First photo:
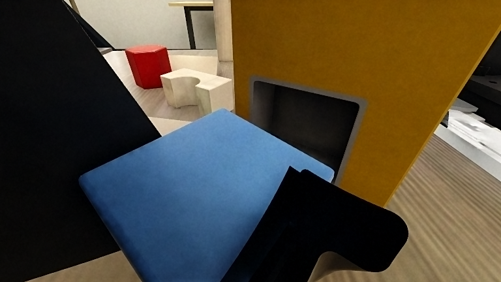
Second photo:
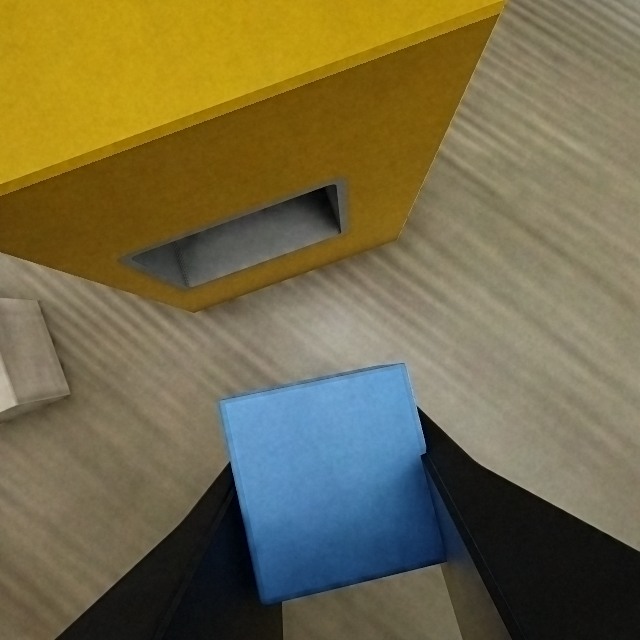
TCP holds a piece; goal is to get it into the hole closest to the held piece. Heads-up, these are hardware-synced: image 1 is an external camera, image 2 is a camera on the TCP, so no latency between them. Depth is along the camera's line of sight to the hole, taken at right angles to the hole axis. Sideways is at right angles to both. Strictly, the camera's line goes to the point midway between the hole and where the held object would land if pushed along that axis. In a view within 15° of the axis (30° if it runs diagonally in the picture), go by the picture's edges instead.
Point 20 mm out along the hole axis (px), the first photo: (268, 166)
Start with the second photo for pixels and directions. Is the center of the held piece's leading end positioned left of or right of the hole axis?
Right
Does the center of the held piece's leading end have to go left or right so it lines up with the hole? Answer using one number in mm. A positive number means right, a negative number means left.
-1.9
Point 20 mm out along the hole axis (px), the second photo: (286, 342)
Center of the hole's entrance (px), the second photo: (252, 243)
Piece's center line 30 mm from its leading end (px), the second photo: (344, 551)
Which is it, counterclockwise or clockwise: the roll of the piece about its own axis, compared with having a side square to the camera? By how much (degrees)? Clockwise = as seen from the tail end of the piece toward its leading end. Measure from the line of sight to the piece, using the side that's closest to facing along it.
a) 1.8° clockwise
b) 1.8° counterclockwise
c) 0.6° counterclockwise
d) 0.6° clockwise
a
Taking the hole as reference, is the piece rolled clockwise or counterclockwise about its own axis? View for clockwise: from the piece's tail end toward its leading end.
Clockwise
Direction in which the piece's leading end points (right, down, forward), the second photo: [-0.20, -0.98, 0.10]
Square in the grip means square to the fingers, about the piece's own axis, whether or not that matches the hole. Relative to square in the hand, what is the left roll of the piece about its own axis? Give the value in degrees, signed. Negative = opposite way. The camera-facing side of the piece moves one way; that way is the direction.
-9.0
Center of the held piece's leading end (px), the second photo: (310, 379)
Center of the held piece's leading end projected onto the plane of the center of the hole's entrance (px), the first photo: (301, 127)
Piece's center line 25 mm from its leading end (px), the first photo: (174, 255)
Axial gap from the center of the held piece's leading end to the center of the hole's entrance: 27.9 mm
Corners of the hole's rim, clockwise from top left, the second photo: (126, 258), (340, 181), (340, 233), (190, 288)
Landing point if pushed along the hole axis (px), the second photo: (260, 235)
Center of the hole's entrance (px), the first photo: (294, 134)
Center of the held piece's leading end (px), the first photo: (262, 177)
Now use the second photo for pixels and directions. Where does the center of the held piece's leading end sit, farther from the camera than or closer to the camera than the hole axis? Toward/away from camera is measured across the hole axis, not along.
Closer
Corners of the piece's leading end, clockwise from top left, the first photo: (221, 105), (340, 171), (300, 243), (221, 180)
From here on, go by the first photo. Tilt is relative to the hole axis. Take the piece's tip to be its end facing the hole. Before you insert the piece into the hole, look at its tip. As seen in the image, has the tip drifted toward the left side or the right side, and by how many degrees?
The right side, 7.7 degrees
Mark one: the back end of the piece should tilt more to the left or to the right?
right
